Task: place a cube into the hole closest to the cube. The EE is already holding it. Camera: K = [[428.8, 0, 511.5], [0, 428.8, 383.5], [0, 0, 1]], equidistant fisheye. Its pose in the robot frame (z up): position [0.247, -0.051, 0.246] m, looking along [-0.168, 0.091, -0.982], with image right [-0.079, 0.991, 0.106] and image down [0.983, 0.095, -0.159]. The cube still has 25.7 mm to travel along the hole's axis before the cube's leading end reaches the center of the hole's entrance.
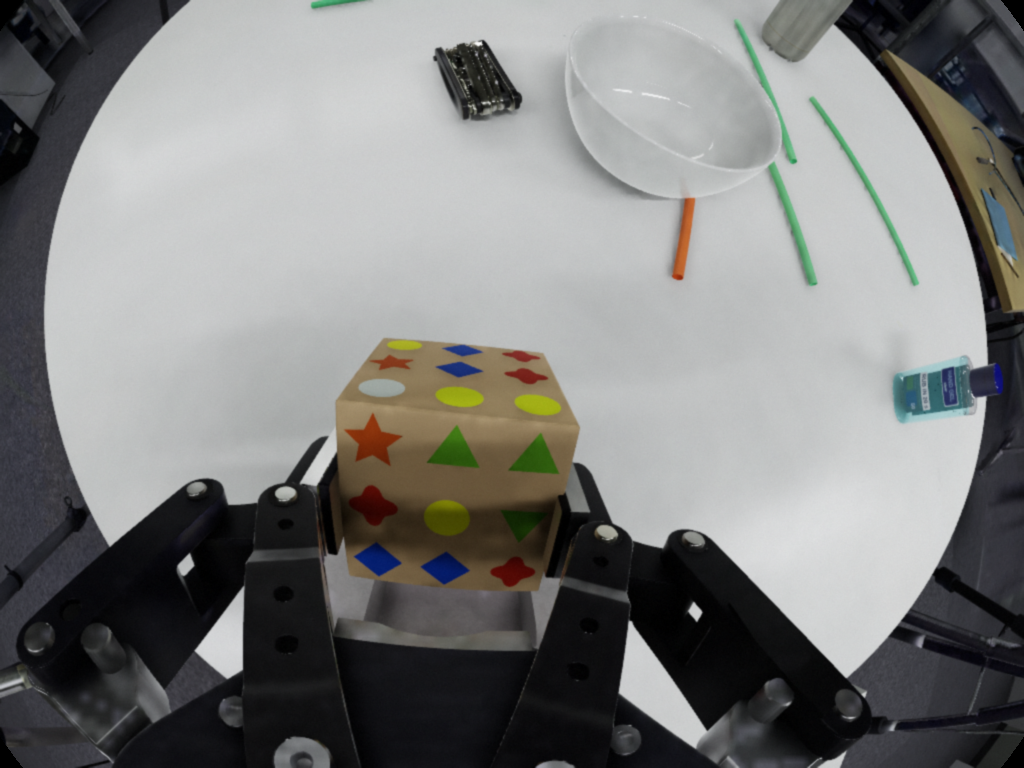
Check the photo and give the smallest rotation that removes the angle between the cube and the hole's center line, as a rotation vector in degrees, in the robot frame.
[0, -5, -1]

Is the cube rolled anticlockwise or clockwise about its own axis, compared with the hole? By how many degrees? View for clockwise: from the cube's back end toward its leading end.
anticlockwise, 1°

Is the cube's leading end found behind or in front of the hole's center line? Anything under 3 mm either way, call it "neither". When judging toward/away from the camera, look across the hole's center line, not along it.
neither

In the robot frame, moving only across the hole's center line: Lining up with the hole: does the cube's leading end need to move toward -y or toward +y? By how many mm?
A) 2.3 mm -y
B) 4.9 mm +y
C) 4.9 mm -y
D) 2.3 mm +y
D

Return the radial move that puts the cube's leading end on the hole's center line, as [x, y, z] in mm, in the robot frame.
[-0.2, 2.3, -0.3]

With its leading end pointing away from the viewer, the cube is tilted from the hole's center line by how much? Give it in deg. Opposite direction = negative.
5

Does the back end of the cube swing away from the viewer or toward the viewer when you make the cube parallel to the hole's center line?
away

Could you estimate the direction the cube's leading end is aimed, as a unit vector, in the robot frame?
[0.86, 0.01, -0.51]

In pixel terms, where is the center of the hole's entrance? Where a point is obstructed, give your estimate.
(452, 585)

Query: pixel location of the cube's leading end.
(449, 529)

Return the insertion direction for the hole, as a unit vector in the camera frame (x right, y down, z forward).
[-0.12, 0.96, 0.27]

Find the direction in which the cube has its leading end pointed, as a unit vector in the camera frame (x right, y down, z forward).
[-0.11, 0.93, 0.35]

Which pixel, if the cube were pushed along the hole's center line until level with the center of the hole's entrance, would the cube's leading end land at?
(446, 586)

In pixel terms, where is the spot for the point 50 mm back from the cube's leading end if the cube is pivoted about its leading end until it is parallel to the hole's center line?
(460, 380)
